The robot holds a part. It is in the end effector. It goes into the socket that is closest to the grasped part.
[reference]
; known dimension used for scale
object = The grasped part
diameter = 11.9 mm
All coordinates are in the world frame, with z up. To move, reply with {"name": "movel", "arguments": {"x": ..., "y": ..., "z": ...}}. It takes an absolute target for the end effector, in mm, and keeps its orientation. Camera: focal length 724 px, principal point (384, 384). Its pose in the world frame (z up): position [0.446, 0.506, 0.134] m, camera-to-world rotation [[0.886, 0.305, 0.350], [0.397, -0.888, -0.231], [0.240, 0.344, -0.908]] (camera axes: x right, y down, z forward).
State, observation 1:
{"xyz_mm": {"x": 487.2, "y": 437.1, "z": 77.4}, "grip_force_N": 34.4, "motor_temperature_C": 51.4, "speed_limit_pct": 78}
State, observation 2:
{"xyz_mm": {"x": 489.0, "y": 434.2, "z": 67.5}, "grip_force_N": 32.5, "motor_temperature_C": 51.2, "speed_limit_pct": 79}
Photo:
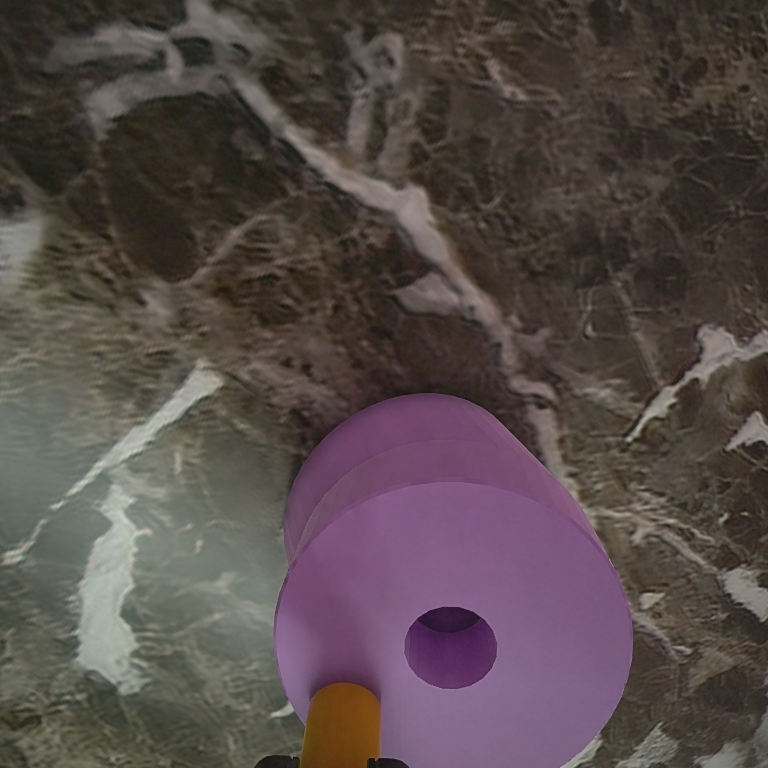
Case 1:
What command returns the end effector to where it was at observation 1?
{"name": "movel", "arguments": {"x": 487.2, "y": 437.1, "z": 77.4}}
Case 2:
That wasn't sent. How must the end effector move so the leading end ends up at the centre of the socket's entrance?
{"name": "movel", "arguments": {"x": 499.8, "y": 451.0, "z": 70.5}}
